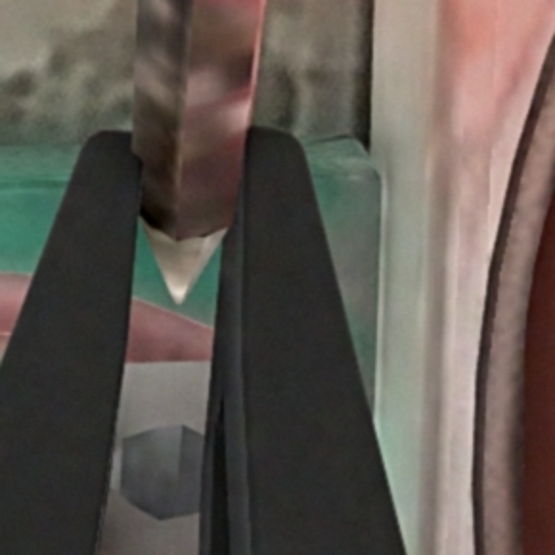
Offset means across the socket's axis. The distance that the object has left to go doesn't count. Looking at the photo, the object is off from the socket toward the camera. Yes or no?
No
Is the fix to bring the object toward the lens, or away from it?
Toward the lens, 2.5 mm.
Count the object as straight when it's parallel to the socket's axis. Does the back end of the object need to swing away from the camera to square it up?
Yes
